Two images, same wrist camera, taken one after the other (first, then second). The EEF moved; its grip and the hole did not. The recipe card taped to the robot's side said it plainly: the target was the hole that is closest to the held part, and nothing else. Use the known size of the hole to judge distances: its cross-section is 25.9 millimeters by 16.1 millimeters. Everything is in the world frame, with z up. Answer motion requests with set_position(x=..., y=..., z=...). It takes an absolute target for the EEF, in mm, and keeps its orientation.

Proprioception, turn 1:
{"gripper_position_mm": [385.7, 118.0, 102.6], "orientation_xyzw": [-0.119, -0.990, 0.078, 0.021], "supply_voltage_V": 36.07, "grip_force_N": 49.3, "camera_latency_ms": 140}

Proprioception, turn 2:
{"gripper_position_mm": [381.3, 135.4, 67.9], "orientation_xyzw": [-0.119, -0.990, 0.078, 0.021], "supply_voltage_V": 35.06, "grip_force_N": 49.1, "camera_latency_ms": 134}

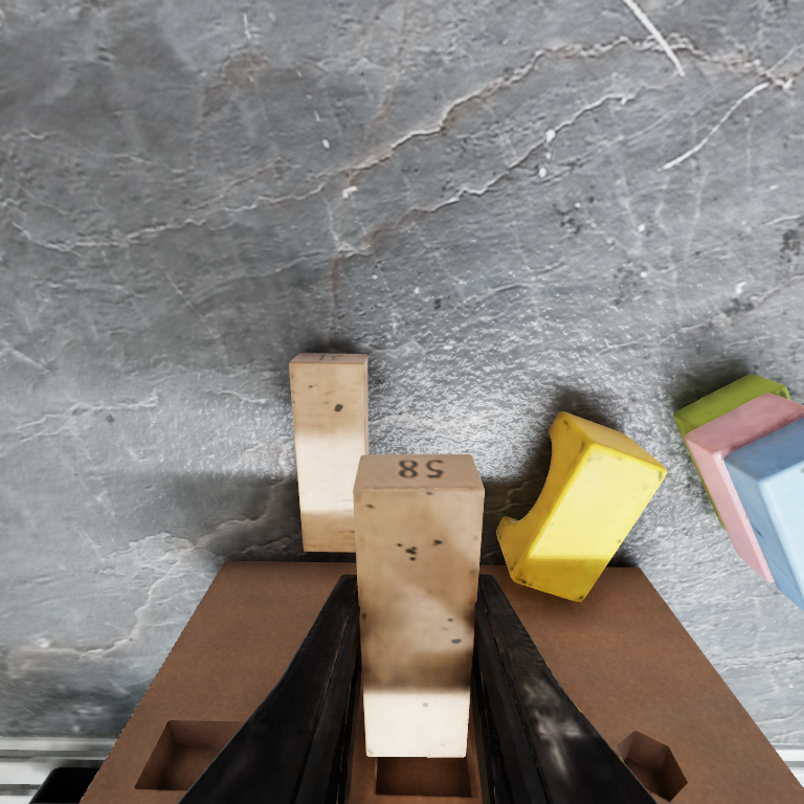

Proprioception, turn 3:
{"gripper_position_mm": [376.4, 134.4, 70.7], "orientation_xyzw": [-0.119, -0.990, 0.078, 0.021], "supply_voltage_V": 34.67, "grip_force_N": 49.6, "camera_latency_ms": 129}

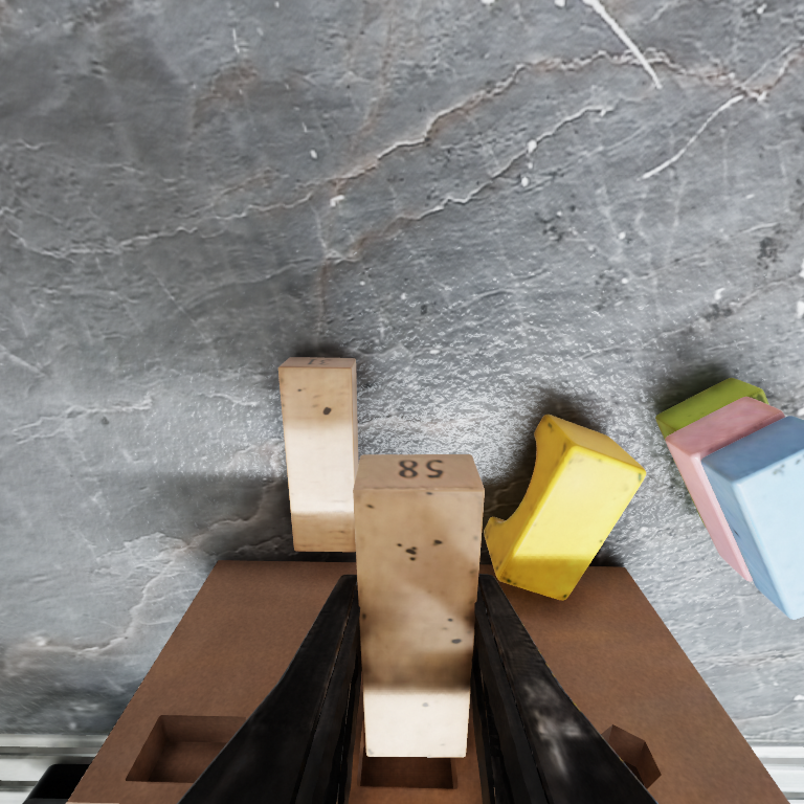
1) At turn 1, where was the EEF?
[385.7, 118.0, 102.6]
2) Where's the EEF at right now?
[376.4, 134.4, 70.7]
